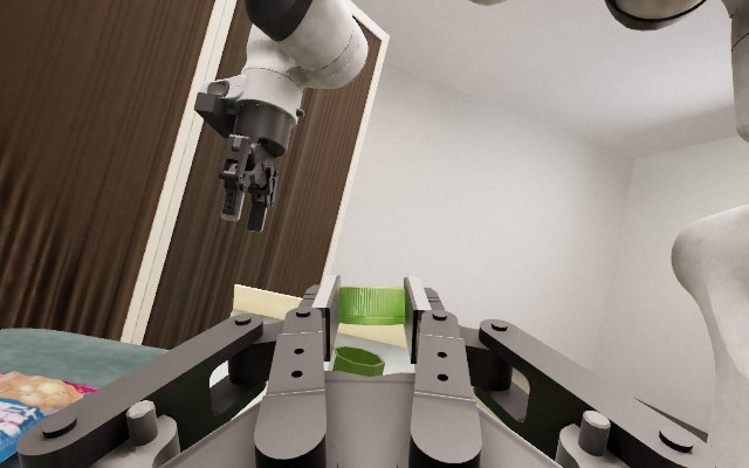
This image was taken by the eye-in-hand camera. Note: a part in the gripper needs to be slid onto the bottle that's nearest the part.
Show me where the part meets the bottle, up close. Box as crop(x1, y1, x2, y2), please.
crop(310, 250, 440, 380)
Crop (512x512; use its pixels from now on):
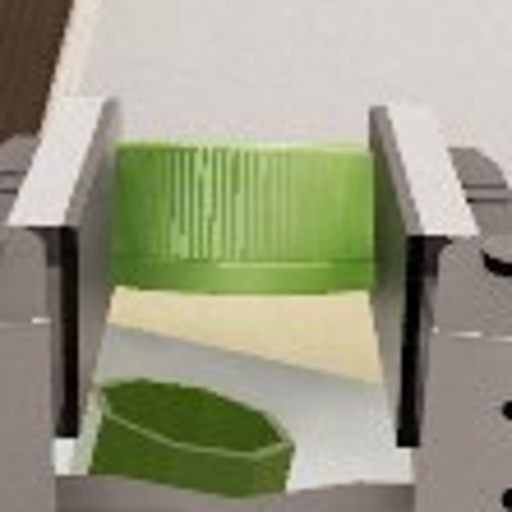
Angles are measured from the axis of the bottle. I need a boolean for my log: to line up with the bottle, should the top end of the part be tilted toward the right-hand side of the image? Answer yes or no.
yes
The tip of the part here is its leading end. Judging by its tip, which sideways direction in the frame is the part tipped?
Right
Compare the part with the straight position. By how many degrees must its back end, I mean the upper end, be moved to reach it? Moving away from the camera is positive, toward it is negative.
-7°
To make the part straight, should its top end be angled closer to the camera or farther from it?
It should be angled closer to the camera.
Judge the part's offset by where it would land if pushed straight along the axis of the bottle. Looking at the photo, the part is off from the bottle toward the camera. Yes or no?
Yes
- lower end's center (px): (241, 284)
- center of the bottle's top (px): (192, 414)
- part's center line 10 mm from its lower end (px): (243, 194)
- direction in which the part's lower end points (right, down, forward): [-0.02, 0.98, -0.18]
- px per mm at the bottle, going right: 8.6
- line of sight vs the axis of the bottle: 73°
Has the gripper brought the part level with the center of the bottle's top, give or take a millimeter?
no
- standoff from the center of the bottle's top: 16.7 mm
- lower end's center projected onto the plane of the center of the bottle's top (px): (206, 429)
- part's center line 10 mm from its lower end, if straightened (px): (262, 197)
